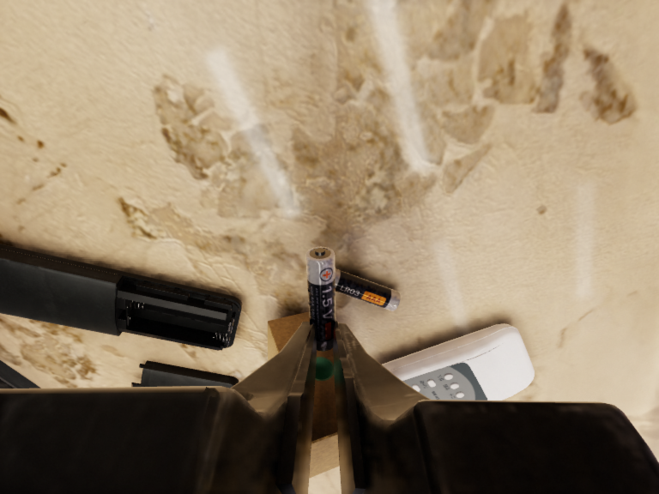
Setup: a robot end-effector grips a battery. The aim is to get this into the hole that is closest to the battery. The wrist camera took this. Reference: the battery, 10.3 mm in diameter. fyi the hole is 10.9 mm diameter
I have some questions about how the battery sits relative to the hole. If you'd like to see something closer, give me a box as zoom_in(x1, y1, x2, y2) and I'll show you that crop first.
zoom_in(260, 270, 410, 420)
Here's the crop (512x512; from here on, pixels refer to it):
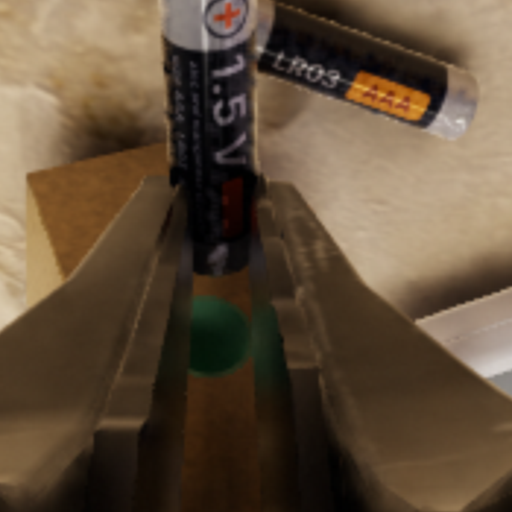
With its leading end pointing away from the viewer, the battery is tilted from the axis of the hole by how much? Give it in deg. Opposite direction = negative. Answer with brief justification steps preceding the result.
Leading end at (216, 247)
30 mm back along its center line: (209, 44)
If it were straight, that would be at (240, 61)
The difference has a component of 14.3 px away from the viewer
At about 6.11 px/mm, that's 14.3 / 6.11 = 2.3 mm
Its back end leans asin(2.3 / 30) = 4° that way, so its leading end points toward the viewer
So: -4
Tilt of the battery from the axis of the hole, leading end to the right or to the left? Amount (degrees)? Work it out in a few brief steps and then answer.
Leading end at (216, 247)
30 mm back along its center line: (209, 44)
If it were straight, that would be at (240, 61)
The difference has a component of 33.5 px to the left
At about 9.27 px/mm, that's 33.5 / 9.27 = 3.6 mm
Its back end leans asin(3.6 / 30) = 7° that way, so its leading end points to the right
So: Right, 7°
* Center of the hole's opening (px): (207, 335)
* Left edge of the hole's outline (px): (164, 329)
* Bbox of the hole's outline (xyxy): [164, 300, 249, 373]
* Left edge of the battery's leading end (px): (174, 245)
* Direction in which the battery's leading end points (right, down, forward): [0.02, 0.87, 0.50]
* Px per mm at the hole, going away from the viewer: 6.6
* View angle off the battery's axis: 45°
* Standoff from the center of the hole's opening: 16.6 mm
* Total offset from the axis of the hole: 0.5 mm
